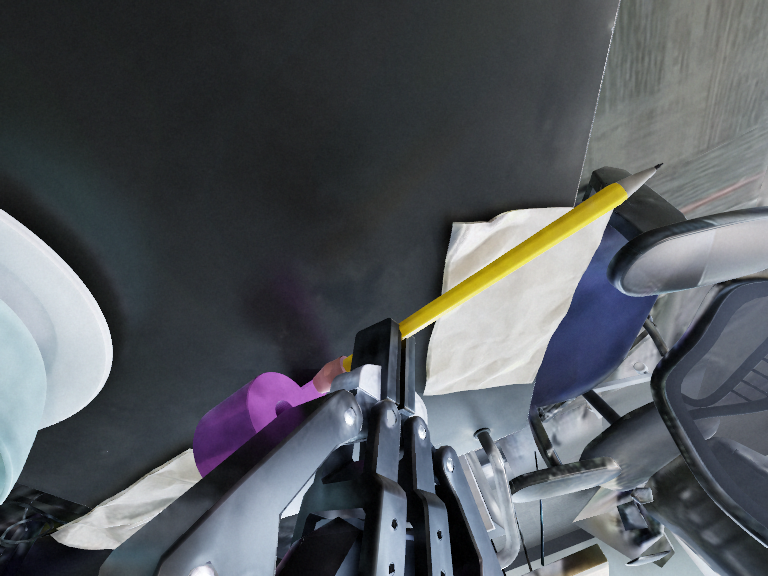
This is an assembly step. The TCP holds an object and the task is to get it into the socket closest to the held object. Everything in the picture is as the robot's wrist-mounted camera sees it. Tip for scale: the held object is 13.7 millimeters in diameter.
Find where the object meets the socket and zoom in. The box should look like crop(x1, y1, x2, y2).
crop(200, 330, 340, 470)
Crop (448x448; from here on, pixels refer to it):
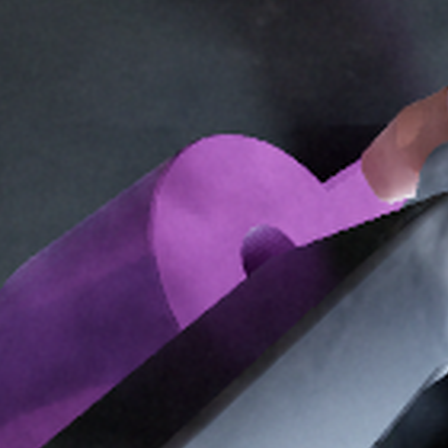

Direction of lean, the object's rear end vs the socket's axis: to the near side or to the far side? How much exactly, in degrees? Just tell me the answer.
9 degrees to the near side

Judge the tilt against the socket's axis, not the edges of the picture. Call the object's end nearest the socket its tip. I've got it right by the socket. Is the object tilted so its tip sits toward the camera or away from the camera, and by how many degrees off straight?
Tip away from the camera, 9°

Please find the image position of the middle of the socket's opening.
[275, 267]

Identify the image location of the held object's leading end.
[372, 181]

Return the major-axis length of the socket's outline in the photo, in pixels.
92

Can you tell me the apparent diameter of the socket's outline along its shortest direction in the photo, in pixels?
60

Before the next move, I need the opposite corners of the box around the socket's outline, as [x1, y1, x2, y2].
[241, 225, 309, 311]

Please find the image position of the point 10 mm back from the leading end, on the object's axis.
[416, 152]

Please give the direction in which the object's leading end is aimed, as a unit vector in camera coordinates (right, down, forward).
[-0.76, 0.55, 0.36]

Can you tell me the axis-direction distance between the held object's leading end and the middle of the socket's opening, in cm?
2.32

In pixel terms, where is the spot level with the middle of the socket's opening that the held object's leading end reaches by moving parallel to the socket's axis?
[265, 253]

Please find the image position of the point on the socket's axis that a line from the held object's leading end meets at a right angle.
[383, 195]

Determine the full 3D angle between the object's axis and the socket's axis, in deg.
9
